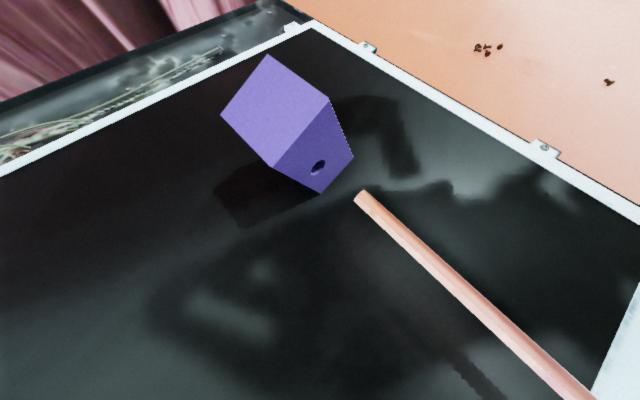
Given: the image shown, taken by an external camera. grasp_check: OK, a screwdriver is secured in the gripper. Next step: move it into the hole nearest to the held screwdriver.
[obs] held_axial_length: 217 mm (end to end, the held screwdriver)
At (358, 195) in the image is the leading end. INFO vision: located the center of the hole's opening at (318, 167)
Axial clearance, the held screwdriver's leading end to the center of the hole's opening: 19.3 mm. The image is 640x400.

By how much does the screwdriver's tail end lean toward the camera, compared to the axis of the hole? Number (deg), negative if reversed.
+1
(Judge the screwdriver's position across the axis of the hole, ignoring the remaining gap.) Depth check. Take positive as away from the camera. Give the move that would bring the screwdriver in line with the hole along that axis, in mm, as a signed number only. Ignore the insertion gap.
-2.9
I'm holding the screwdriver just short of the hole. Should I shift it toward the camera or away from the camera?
I should shift it toward the camera.
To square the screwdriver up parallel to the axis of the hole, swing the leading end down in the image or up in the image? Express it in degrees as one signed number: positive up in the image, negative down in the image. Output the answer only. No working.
-1
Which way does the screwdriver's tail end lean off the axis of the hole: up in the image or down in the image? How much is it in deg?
1 deg down
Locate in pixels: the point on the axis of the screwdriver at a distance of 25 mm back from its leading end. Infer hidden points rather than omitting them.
(411, 243)
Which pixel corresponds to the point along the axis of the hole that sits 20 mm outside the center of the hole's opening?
(354, 200)
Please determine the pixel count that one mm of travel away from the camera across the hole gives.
1.1
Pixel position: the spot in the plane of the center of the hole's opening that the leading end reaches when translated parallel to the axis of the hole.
(324, 164)
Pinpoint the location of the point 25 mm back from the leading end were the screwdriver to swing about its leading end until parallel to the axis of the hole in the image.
(412, 242)
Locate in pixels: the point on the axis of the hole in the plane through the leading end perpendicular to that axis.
(352, 199)
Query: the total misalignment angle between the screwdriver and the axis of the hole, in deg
2
